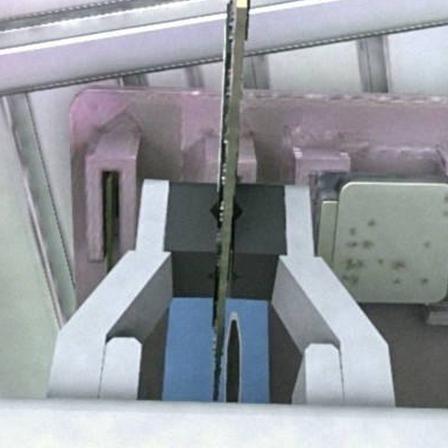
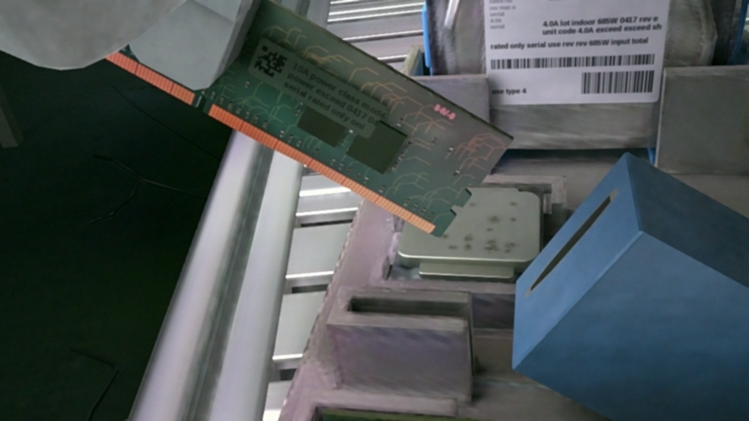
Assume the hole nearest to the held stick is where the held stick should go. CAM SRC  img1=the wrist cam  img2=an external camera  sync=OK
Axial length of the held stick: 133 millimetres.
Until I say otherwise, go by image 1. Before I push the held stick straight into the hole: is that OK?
Not yet. Move the held stick 5 mm right and 5 mm away from the camera. Then guide it straight in.
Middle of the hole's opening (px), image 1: (233,368)
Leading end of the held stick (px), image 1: (217,343)
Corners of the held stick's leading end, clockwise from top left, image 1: (216,290), (220,291), (217,401), (212,400)
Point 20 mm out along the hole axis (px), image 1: (235,339)
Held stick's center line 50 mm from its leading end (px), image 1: (223,248)
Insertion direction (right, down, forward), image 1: [-0.04, 0.66, 0.75]
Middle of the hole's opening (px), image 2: (568,246)
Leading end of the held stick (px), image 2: (474,190)
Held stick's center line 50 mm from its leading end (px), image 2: (270,76)
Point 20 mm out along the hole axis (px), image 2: (493,206)
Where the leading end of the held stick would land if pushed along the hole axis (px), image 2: (580,246)
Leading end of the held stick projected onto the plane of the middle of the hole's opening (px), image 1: (215,383)
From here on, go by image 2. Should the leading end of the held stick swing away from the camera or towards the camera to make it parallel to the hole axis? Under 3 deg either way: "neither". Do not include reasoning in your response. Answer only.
neither
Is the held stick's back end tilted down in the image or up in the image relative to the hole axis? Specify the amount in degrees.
Up, 1 deg
